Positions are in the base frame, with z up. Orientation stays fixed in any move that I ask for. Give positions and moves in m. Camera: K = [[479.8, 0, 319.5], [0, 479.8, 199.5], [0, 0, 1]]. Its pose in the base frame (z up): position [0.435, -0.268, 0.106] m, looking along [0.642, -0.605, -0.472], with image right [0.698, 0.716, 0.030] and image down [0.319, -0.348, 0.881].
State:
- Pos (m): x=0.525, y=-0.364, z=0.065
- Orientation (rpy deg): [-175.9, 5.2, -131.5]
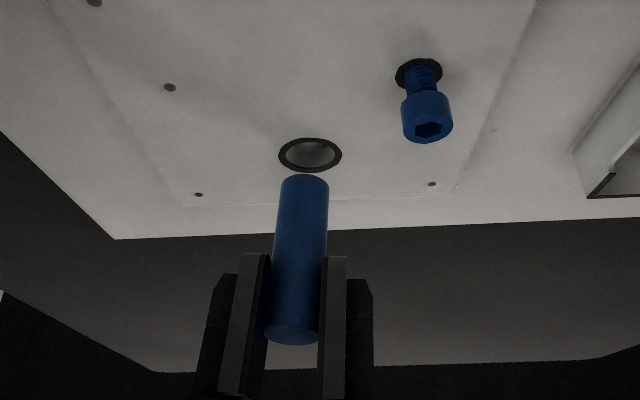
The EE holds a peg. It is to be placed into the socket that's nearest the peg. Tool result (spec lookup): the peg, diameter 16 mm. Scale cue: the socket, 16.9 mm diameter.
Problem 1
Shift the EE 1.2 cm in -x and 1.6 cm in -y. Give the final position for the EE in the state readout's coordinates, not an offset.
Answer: x=0.513, y=-0.380, z=0.065
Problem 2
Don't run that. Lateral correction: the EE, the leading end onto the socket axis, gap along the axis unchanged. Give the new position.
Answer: x=0.528, y=-0.364, z=0.065
